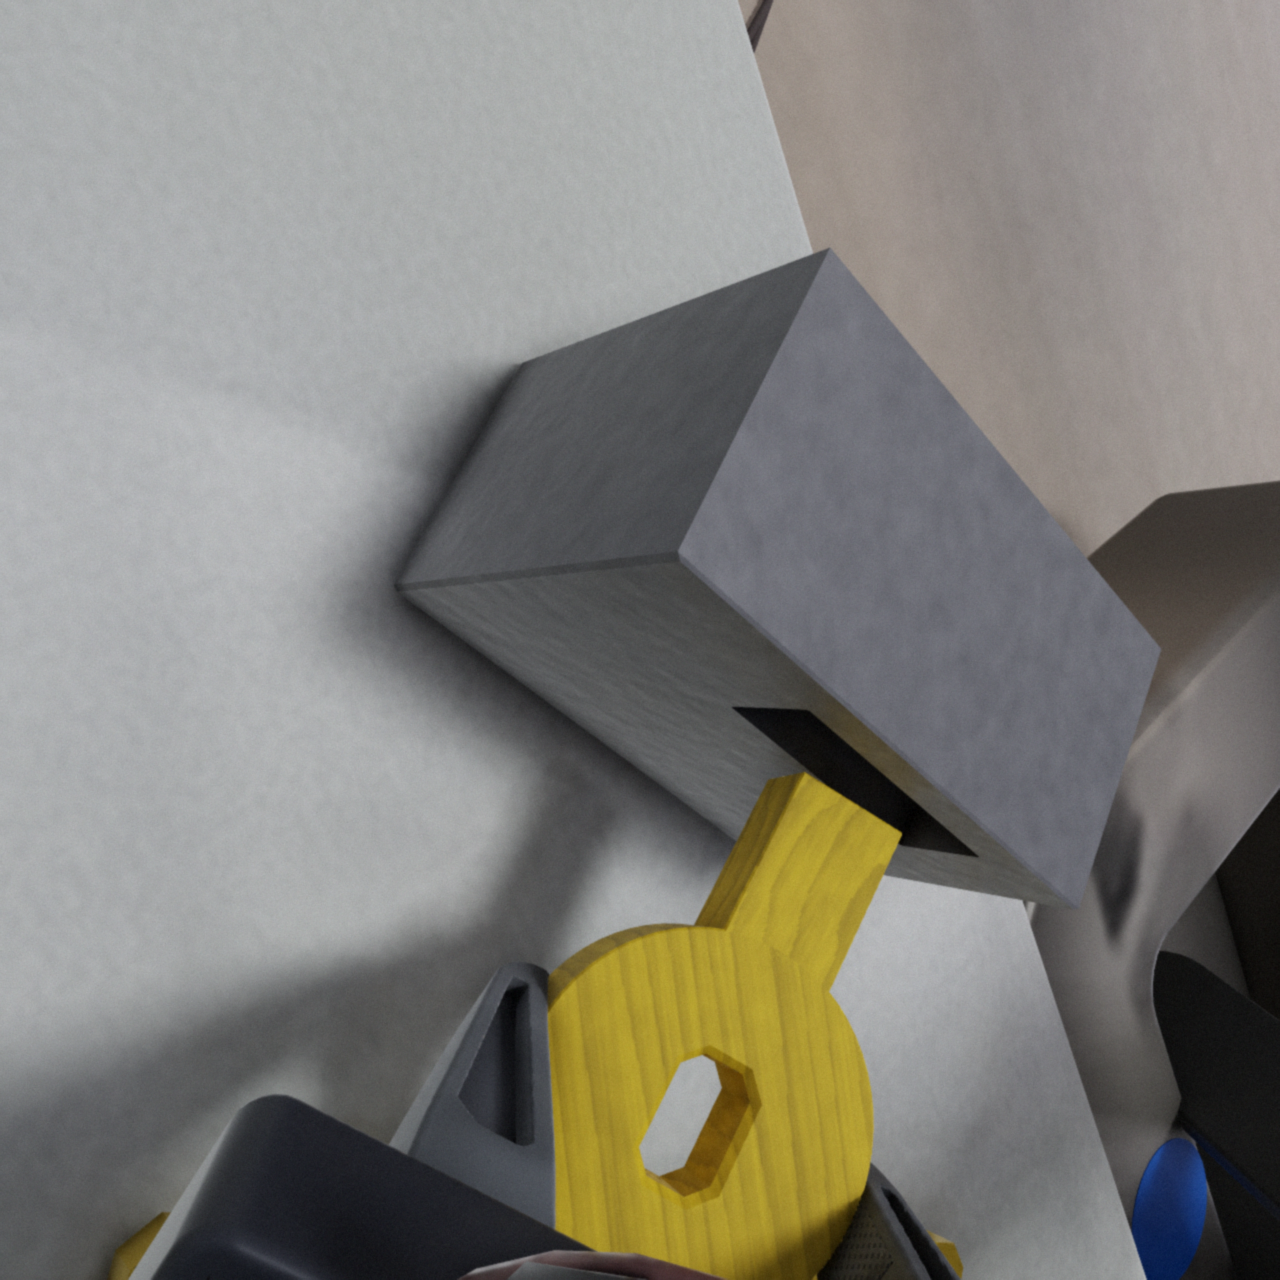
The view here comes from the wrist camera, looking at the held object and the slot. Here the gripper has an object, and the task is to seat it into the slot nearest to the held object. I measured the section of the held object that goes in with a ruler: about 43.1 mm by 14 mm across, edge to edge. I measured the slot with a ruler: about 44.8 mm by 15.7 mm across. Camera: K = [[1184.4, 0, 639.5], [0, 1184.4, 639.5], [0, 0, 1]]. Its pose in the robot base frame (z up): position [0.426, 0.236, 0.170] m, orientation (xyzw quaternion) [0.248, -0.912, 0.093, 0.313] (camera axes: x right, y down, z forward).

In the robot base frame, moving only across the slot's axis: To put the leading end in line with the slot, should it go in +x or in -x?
+x

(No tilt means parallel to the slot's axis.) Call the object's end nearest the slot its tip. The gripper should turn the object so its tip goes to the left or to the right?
So the tip goes to the left.

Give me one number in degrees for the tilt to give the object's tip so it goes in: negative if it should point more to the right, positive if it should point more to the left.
+3.5°

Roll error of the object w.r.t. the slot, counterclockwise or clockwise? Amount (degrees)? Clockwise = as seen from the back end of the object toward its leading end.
Counterclockwise, 23.7°

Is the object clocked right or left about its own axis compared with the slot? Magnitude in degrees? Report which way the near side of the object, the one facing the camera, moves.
Left, 23.7°

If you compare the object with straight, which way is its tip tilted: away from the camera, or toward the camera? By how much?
Toward the camera, 1.9 degrees

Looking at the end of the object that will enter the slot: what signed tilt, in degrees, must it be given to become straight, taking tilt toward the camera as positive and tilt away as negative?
-1.9°

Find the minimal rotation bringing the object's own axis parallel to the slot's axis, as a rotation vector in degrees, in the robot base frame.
[4, 0, 1]

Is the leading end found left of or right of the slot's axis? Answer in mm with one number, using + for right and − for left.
-2.3

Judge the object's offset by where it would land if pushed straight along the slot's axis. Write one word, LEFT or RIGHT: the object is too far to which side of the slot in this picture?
LEFT

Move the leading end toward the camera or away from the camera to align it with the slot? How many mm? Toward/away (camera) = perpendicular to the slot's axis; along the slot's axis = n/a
Toward, 3.1 mm

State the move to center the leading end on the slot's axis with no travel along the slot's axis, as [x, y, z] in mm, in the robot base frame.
[0.6, 0.0, 3.8]

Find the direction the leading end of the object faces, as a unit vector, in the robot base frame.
[-0.06, -1.00, 0.07]

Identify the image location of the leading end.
(833, 804)

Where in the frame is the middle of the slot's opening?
(859, 784)

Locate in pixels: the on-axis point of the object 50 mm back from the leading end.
(682, 1116)

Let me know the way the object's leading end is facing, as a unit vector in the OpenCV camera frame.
[0.47, -0.83, 0.30]

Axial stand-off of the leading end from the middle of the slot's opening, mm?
3.6 mm

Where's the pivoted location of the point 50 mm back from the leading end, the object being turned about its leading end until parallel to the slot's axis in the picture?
(702, 1126)

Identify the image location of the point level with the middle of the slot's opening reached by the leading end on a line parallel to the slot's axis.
(842, 784)

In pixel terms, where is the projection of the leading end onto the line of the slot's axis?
(850, 805)

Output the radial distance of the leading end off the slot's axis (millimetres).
3.9 mm
